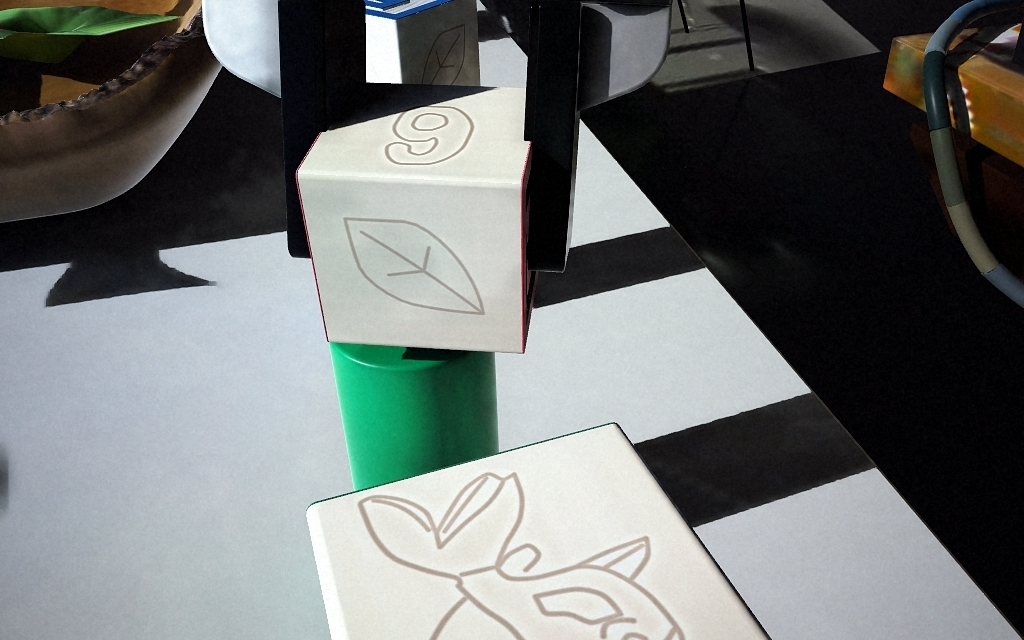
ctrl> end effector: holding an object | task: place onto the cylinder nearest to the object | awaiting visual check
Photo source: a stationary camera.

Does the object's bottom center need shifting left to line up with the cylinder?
yes

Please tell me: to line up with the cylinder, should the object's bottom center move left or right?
left
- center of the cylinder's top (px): (410, 316)
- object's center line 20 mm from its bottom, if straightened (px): (434, 181)

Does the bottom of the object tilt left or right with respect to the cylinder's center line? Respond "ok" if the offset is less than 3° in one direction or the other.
ok
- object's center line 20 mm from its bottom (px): (434, 186)

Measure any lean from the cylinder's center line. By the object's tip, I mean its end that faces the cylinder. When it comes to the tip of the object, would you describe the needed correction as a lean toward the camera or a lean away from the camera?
Toward
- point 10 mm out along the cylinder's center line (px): (405, 266)
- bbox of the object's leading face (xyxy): [327, 238, 543, 357]
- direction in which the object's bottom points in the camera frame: [0.01, 0.78, 0.63]

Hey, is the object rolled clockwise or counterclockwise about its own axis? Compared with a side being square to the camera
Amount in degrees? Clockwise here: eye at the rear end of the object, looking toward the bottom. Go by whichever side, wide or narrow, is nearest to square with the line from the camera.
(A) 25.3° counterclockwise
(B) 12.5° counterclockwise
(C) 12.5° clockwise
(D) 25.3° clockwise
C
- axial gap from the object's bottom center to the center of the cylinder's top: 7.2 mm

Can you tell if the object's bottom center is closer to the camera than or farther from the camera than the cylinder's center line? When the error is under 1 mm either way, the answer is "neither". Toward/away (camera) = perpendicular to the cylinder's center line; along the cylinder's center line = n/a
closer

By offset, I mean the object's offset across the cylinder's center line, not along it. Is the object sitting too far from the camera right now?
No
